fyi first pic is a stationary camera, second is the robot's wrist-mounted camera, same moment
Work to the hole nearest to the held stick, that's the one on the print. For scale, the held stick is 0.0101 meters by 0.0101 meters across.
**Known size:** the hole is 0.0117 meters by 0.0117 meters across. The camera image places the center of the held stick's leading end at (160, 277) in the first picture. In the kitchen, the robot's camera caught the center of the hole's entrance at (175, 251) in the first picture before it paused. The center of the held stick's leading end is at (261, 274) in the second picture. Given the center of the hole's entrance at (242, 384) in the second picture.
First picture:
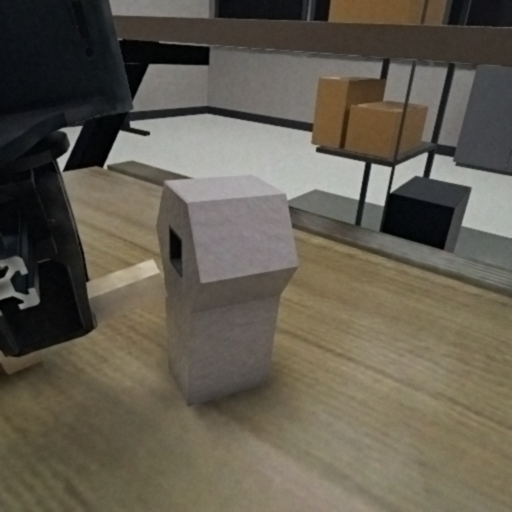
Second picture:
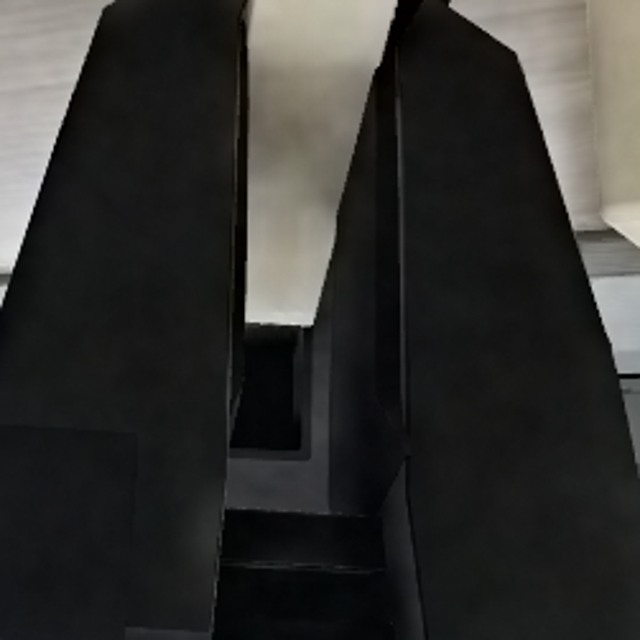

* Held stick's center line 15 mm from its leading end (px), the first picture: (115, 294)
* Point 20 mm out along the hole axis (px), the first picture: (111, 259)
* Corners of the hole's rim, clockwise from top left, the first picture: (169, 227), (181, 241), (181, 274), (170, 260)
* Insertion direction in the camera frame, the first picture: [0.89, -0.14, 0.44]
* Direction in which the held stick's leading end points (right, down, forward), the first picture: [0.90, -0.34, 0.29]
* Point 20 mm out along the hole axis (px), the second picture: (248, 347)
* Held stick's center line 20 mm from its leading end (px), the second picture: (281, 170)
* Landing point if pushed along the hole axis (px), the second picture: (259, 285)
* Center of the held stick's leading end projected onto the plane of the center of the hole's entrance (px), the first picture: (174, 275)

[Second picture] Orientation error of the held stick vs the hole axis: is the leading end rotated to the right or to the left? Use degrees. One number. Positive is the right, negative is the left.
-3

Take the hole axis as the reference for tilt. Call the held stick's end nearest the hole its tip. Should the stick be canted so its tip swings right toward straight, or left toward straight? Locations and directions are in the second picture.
Right

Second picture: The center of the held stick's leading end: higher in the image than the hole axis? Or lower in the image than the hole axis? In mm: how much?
9.5 mm higher

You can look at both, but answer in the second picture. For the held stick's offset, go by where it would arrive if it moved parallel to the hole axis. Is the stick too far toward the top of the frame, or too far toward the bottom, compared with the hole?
Too far toward the top

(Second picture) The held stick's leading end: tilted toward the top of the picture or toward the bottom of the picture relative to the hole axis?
Down
